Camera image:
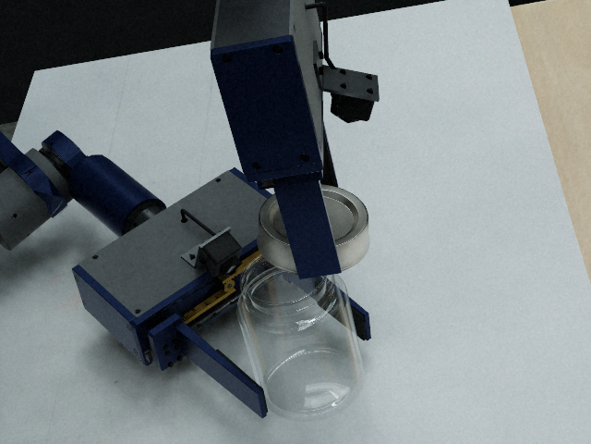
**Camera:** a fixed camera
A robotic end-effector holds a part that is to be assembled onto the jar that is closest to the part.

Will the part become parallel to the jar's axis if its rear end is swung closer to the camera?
no
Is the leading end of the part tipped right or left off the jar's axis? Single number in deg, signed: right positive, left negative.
-11
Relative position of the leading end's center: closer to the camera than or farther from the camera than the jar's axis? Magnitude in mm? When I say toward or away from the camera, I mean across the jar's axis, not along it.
7.1 mm farther
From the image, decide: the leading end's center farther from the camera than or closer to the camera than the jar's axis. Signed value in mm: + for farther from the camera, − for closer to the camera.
7.1
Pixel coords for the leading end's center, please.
[313, 240]
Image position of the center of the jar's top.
[284, 273]
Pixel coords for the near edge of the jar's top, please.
[291, 303]
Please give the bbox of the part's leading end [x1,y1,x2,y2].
[257, 206, 369, 276]
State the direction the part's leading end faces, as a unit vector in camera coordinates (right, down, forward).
[0.00, 0.79, 0.61]
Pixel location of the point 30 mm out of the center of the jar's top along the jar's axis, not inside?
[275, 237]
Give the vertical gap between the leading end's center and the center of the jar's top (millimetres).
15.7
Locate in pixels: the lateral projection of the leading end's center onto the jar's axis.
[280, 255]
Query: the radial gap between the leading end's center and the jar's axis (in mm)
24.3
